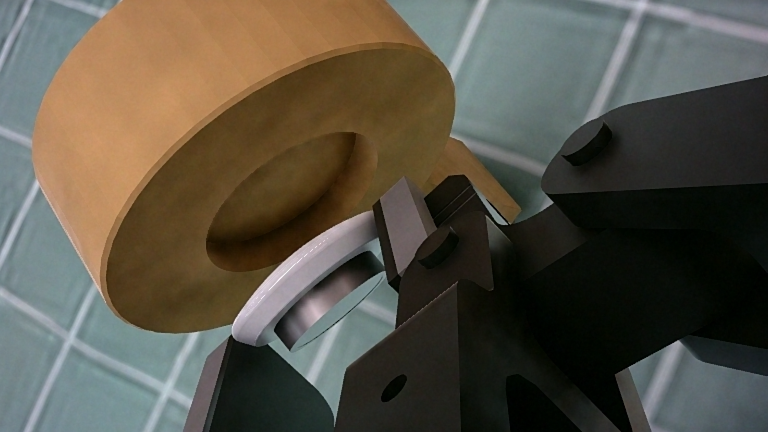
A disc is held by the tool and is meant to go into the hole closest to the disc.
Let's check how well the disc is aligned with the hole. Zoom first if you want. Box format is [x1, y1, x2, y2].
[50, 10, 460, 420]
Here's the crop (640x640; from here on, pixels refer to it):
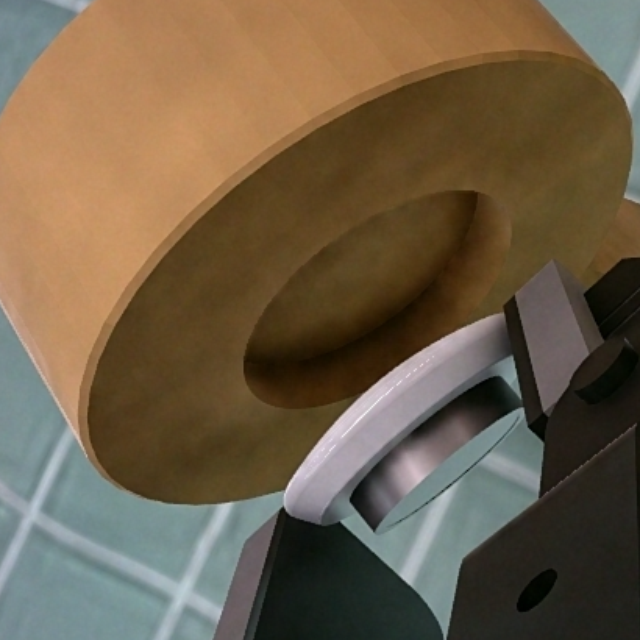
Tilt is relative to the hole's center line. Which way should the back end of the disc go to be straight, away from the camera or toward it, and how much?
Toward the camera, 14 degrees.
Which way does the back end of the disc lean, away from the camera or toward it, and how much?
Away from the camera, 14 degrees.
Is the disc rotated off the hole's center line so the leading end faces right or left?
left
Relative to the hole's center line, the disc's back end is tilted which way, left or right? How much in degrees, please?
right, 4 degrees
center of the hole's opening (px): (383, 304)
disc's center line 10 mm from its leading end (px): (447, 465)
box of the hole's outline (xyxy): [244, 190, 511, 408]
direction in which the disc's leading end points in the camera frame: [-0.64, -0.75, 0.17]
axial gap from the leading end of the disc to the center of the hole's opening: 8.0 mm
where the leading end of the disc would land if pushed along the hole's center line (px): (342, 329)
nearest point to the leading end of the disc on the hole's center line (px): (424, 362)
